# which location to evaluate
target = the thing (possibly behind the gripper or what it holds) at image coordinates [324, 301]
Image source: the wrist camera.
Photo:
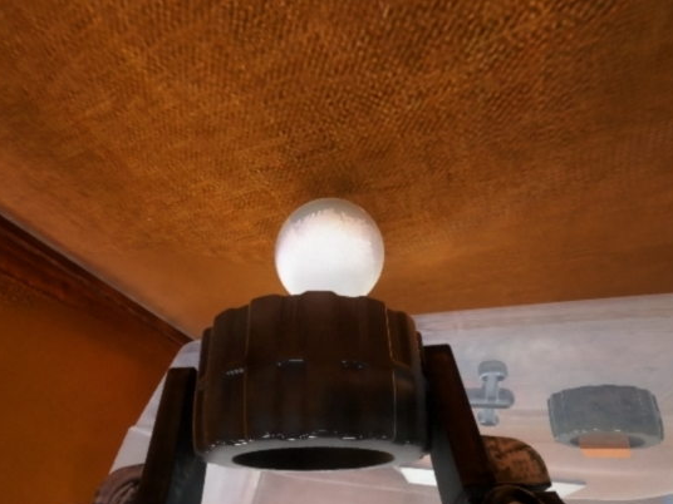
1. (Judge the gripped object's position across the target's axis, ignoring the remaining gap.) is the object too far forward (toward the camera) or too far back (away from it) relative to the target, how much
too far forward, 2.6 mm

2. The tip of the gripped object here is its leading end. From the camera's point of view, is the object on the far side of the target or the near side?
The near side

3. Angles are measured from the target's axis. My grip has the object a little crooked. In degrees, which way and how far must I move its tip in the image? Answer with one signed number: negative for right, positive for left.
-6°

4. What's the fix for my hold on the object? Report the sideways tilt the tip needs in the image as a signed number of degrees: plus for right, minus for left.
6°

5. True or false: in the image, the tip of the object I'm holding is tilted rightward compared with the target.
False

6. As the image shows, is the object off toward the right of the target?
No

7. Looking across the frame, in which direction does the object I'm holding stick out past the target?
To the left.

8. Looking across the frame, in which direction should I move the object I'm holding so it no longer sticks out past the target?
To the right.
